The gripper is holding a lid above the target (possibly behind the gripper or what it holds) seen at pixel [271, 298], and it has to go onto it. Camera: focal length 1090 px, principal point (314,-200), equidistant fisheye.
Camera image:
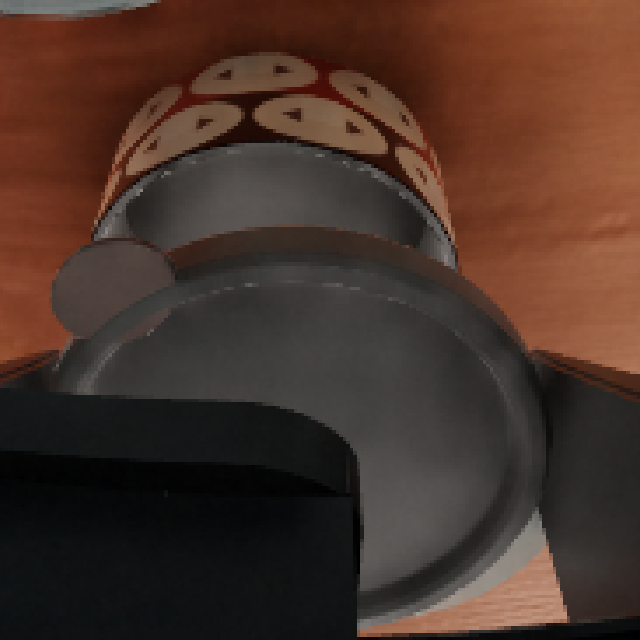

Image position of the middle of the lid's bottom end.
(296,433)
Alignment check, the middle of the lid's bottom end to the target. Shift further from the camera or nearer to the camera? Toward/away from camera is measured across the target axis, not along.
Further
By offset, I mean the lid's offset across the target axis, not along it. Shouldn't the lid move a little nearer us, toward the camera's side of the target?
No
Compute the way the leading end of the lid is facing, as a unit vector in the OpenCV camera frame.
[0.00, -0.06, 1.00]
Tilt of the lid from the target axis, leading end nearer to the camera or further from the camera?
Further
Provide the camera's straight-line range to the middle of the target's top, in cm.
18.7 cm
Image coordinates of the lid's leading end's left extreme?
(53,416)
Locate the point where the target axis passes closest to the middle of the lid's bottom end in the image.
(264,456)
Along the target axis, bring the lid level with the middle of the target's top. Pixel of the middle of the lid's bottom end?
(298,276)
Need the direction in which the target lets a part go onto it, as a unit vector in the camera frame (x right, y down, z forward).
[-0.01, -0.22, 0.97]
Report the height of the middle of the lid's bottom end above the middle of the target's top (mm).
37 mm
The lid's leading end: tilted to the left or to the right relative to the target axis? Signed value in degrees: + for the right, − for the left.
0
